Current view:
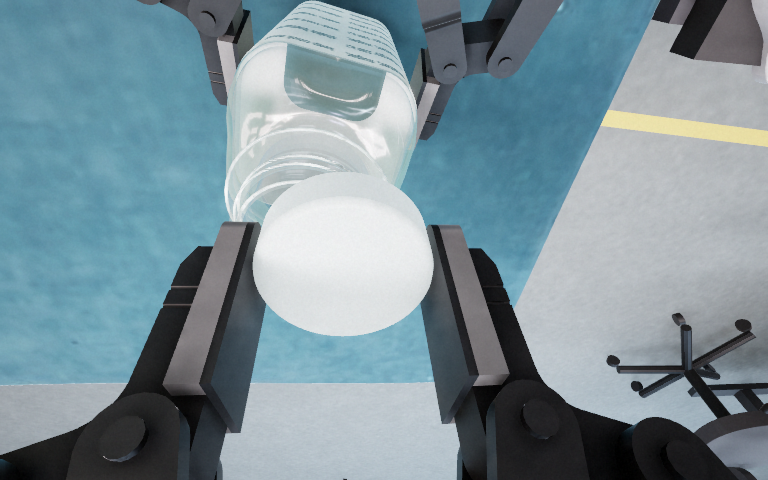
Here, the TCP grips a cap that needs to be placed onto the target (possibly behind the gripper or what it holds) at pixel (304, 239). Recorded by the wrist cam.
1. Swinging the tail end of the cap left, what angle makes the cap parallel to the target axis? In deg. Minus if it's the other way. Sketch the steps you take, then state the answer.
Leading end at (345, 246)
10 mm back along its center line: (345, 274)
If it were straight, that would be at (344, 275)
The difference has a component of 0.4 px right
At about 4.62 px/mm, that's 0.4 / 4.62 = 0.1 mm
Its tail end leans asin(0.1 / 10) = 1° that way, so its leading end points left
=> 1

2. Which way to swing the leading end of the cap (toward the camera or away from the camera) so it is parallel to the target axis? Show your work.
Leading end at (345, 246)
10 mm back along its center line: (345, 274)
If it were straight, that would be at (344, 275)
The difference has a component of 1.8 px toward the camera
At about 3.34 px/mm, that's 1.8 / 3.34 = 0.5 mm
Its tail end leans asin(0.5 / 10) = 3° that way, so its leading end points away from the camera
=> toward

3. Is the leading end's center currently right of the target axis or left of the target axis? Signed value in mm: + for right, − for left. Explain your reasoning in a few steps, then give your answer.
Leading end at (345, 246), target at (304, 239)
Gap along the axis ≈ 1.7 mm
Pushed straight on, it lands at (345, 242)
Its miss has a component of 41.0 px right
Scale that way ≈ 4.2 px/mm
Offset = 41.0 / 4.2 = 9.8 mm
=> 9.8
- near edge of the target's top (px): (308, 180)
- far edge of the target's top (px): (301, 287)
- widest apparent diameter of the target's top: 138 px
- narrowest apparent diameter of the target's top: 104 px
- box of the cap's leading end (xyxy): [261, 171, 426, 304]
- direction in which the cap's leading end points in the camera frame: [-0.08, -0.58, 0.81]
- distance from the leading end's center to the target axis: 9.8 mm
